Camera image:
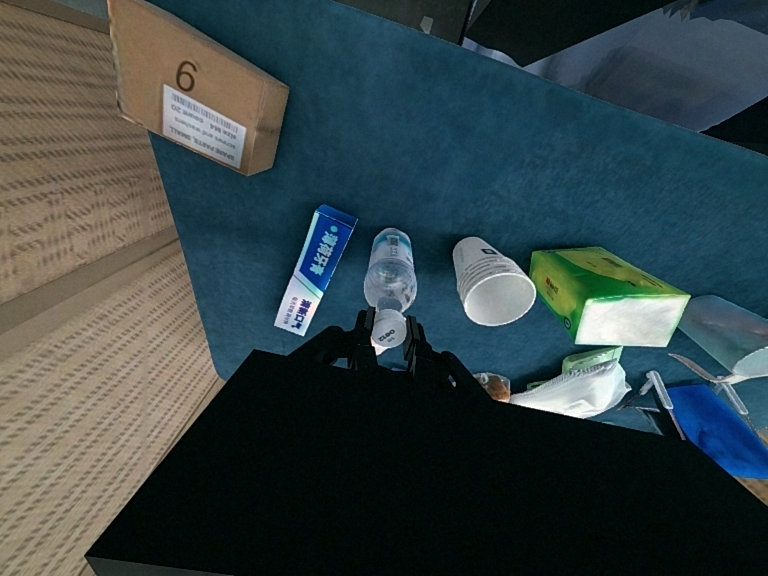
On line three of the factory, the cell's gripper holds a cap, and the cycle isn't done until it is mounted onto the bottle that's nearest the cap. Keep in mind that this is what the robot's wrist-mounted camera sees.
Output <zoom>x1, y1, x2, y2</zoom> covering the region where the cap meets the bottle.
<zoom>350, 260, 450, 360</zoom>
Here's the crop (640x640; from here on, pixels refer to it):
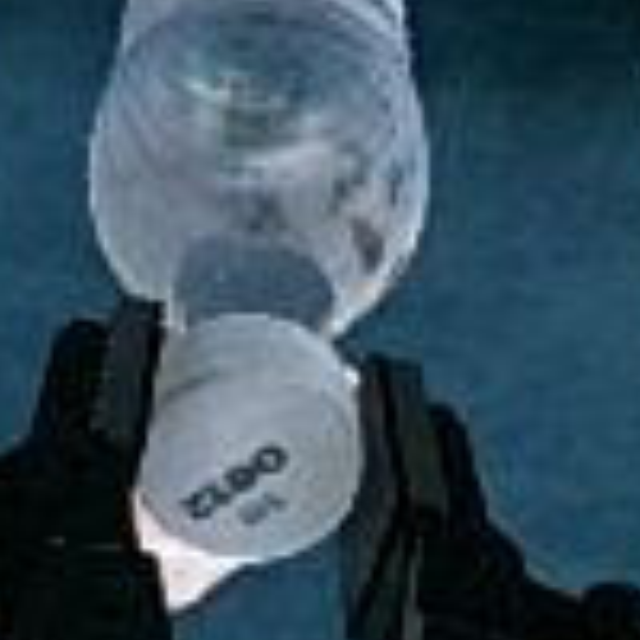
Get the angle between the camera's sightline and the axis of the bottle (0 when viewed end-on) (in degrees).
43°
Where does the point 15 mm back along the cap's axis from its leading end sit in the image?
(246, 467)
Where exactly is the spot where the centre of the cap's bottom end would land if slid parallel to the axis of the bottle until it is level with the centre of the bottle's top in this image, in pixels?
(248, 363)
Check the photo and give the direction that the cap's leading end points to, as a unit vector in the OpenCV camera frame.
[0.02, -0.41, 0.91]
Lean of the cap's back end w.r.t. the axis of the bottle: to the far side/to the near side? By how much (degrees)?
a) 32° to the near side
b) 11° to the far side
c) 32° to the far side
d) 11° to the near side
d
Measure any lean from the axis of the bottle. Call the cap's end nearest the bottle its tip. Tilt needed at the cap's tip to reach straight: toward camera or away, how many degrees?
Toward, 11°
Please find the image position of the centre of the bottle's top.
(250, 362)
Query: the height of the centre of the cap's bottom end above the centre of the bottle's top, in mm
9 mm
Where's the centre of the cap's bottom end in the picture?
(246, 405)
